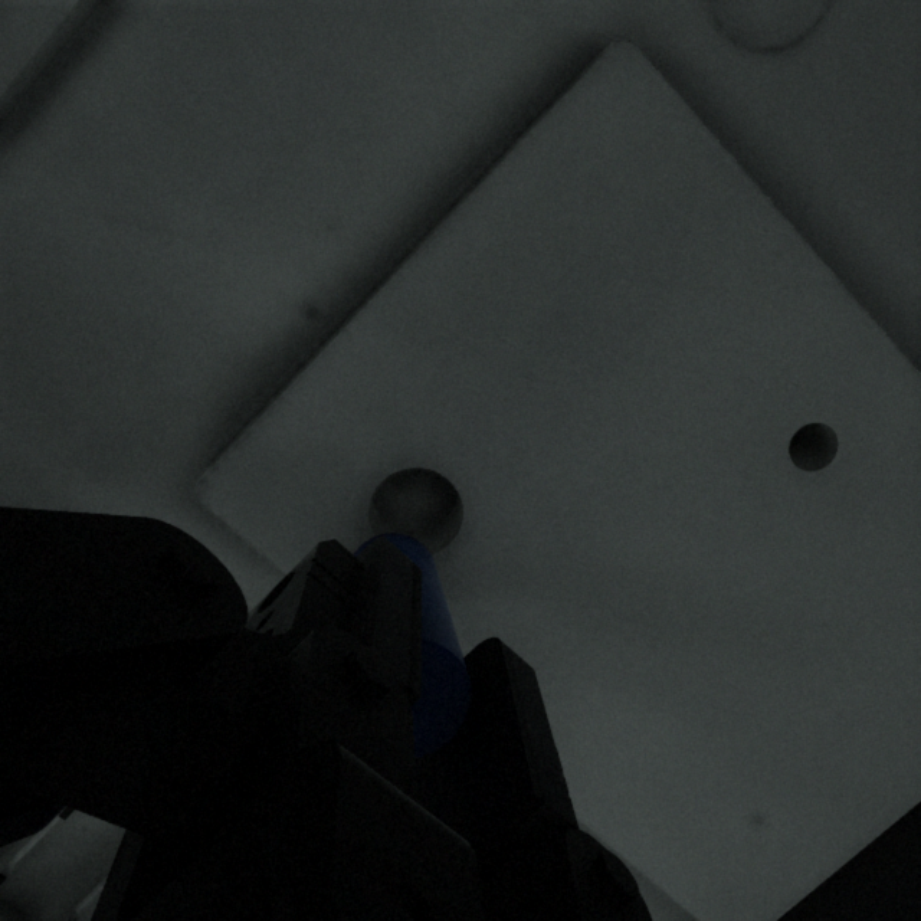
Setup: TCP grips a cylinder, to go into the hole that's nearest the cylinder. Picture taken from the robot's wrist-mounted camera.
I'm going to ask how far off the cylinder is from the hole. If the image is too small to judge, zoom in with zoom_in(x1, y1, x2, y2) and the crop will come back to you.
zoom_in(250, 400, 570, 720)
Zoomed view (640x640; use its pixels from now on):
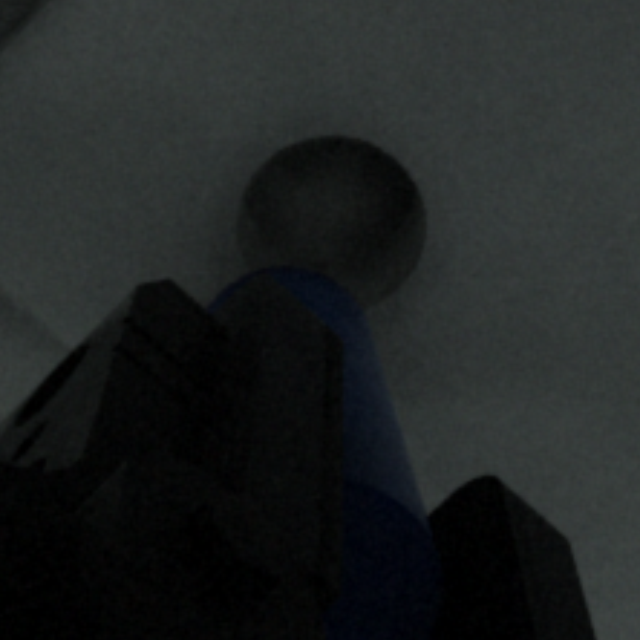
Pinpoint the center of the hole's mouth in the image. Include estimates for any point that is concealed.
[331, 227]
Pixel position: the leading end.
[283, 351]
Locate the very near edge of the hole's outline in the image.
[331, 136]
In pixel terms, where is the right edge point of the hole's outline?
[425, 226]
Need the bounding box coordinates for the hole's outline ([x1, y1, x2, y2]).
[237, 137, 425, 314]
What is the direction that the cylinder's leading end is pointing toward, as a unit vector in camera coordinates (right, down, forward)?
[-0.13, -0.19, 0.97]
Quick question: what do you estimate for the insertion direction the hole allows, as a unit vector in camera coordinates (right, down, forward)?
[-0.06, -0.27, 0.96]
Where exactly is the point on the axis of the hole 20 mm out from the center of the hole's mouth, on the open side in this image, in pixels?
[335, 309]
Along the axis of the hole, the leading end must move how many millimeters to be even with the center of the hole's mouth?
5 mm
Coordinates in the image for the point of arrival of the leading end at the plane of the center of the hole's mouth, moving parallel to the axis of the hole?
[283, 332]
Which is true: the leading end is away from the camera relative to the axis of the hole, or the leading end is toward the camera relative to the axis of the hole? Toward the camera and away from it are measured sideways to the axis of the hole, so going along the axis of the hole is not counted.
away
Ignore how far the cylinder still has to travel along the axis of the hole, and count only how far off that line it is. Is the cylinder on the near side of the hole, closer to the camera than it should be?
No
